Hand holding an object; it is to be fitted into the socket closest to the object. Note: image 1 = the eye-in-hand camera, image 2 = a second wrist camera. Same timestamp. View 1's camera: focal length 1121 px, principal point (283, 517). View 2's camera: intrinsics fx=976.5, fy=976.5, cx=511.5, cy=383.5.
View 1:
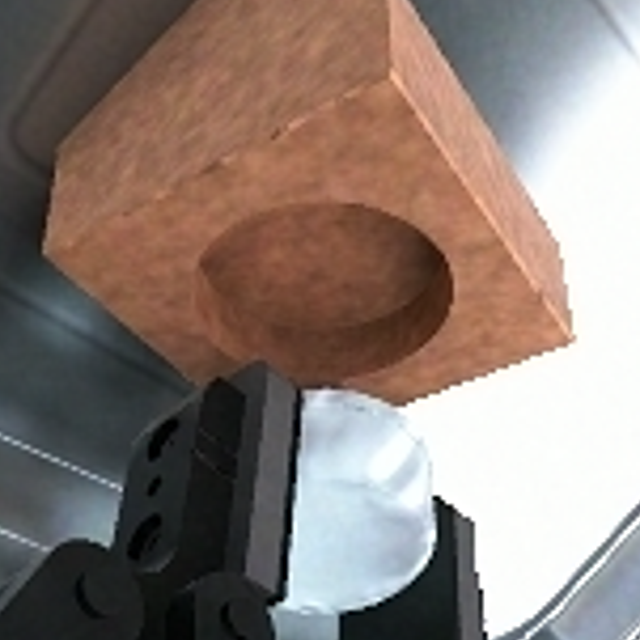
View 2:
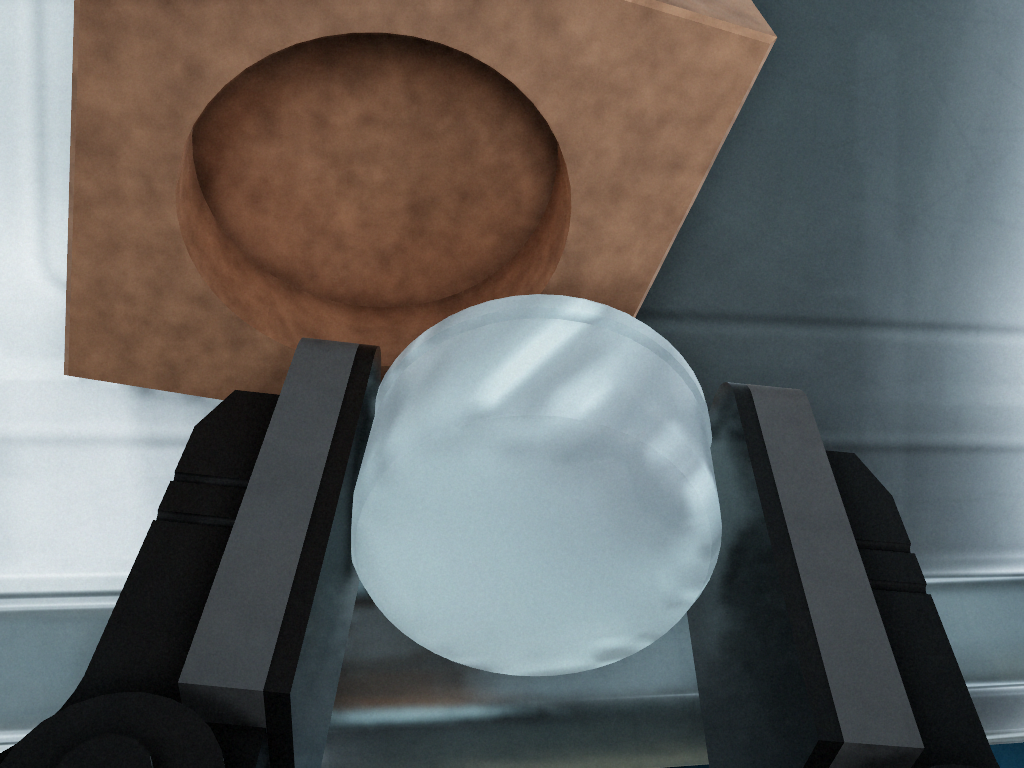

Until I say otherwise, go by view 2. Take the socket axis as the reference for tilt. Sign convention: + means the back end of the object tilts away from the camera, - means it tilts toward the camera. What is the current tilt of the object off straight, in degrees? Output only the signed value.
-8.6

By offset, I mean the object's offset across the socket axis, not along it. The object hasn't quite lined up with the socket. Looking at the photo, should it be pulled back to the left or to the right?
It should be pulled back to the left.

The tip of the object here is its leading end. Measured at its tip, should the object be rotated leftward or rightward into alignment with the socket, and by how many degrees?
Leftward, 6.0°

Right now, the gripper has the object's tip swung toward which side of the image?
Right

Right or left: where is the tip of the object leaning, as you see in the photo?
right

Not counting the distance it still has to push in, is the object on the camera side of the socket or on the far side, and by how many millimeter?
On the far side, 16.7 mm.
